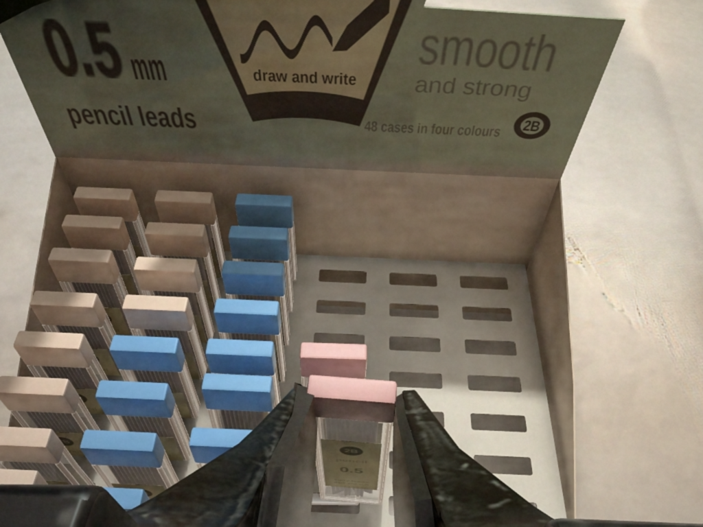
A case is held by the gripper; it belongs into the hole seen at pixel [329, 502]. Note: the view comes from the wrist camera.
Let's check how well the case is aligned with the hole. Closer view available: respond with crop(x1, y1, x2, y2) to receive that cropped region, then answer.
crop(220, 347, 400, 527)
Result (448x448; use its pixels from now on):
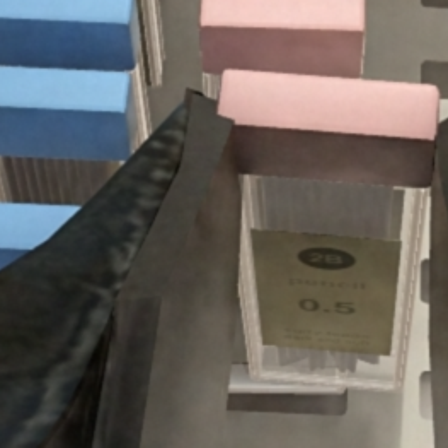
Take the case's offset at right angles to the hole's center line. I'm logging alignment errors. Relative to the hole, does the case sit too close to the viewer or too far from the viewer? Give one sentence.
It sits too far from the viewer.
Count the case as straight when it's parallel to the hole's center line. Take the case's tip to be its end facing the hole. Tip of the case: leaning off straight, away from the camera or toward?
Away
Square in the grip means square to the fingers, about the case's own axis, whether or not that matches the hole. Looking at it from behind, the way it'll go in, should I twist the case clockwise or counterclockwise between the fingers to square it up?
counterclockwise
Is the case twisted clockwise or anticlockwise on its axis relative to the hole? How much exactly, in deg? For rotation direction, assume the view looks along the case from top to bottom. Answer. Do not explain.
clockwise, 3 deg
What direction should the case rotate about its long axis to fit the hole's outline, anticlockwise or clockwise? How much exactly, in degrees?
anticlockwise, 3 deg
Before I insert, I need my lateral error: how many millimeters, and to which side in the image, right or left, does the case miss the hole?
6 mm, right
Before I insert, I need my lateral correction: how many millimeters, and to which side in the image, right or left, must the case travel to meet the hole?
6 mm, left
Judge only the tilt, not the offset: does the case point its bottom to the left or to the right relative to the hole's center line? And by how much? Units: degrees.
right, 1 deg
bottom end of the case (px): x=328, y=365
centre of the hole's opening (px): x=273, y=388
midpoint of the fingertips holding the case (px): x=330, y=92
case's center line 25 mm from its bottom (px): x=328, y=295
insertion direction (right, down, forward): [-0.03, 0.63, 0.78]
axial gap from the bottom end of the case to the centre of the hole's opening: 0.003 m
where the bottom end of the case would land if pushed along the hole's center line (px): x=327, y=374
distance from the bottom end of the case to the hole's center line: 0.007 m
